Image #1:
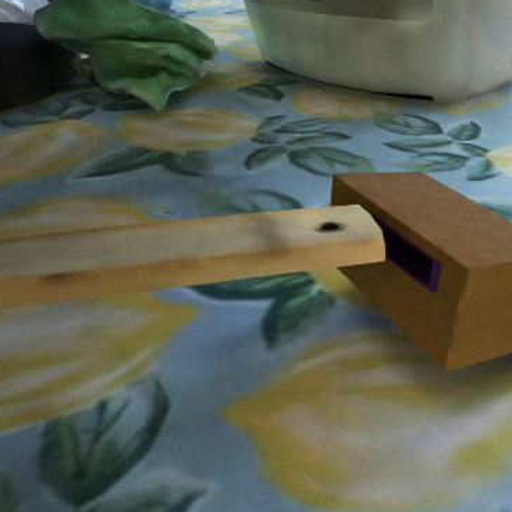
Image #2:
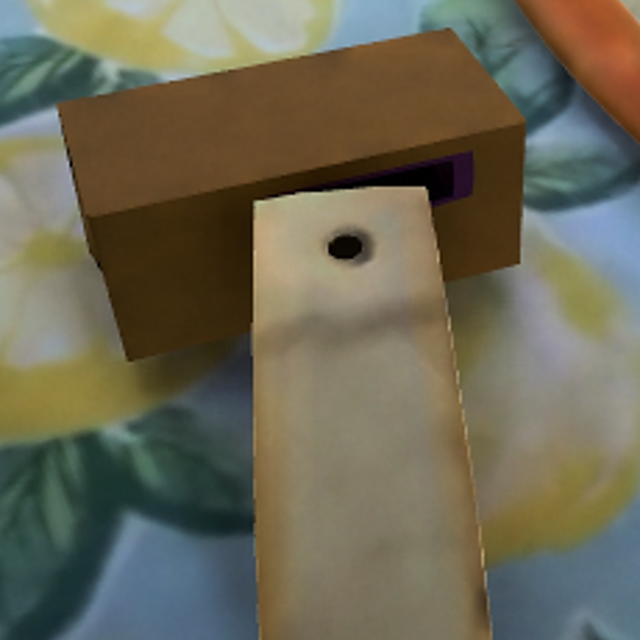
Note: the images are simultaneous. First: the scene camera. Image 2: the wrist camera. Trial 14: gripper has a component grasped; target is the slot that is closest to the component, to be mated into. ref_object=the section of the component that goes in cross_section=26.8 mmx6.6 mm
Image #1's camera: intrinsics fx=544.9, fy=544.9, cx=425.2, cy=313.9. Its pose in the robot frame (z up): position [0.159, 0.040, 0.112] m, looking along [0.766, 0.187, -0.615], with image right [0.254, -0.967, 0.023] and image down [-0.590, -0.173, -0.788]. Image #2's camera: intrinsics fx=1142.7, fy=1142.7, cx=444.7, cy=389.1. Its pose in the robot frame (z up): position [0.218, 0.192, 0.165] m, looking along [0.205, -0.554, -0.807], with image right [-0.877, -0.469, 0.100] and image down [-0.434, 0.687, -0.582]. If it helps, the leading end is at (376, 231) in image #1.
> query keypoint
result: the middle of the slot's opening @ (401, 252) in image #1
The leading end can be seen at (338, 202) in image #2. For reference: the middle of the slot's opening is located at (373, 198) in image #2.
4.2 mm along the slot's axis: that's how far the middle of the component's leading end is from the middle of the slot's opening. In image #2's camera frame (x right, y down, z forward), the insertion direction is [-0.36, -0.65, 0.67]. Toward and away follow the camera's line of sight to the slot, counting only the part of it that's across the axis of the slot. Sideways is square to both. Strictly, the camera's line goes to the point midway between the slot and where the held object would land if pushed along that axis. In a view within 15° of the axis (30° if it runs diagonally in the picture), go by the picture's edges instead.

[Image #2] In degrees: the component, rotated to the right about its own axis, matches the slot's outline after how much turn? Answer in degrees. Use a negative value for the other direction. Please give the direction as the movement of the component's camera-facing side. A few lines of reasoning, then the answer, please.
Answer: Across its leading end, its midline runs from (256, 210) to (419, 194)
Matched to the slot, that would run from (255, 207) to (419, 196)
So it's rolled about 2° to the left
Answer: 2

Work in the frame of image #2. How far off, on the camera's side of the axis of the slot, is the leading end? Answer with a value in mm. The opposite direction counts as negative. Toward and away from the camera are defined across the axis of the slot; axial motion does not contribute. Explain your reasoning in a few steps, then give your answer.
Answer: Image #2: leading end at (338, 202), slot at (373, 198)
Image #1: leading end at (376, 231), slot at (401, 252)
Let g be the gap along the axis, d the offset away from image #2's camera, and s the offset to the right in image #2
s ≈ -5.0 mm
In image #2 it looks -2.1 mm out along the axis: 0.61 g + 0.79 d + 0.02 s = -2.1
In image #1 it looks 5.8 mm out along the axis: 0.84 g + 0.07 d - 0.54 s = 5.8
Solving: g = 4.2 mm, d = -5.8 mm
Answer: 5.8

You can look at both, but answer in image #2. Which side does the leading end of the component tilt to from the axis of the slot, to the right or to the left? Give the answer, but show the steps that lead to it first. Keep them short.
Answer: Leading end at (338, 202)
50 mm back along its center line: (363, 472)
If it were straight, that would be at (458, 421)
The difference has a component of 108.4 px to the left
At about 8.04 px/mm, that's 108.4 / 8.04 = 13.5 mm
Its tail end leans asin(13.5 / 50) = 16° that way, so its leading end points to the right
Answer: Right
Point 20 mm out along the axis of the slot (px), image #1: (333, 260)
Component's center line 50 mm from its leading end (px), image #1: (174, 252)
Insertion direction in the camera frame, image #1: [0.81, -0.16, 0.56]
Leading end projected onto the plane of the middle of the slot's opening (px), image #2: (330, 187)
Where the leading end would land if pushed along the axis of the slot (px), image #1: (390, 229)

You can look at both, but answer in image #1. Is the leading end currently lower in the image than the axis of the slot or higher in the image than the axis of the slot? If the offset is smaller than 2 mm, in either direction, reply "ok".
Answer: Higher

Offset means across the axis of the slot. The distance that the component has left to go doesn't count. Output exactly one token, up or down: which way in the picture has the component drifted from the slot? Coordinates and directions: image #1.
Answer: up
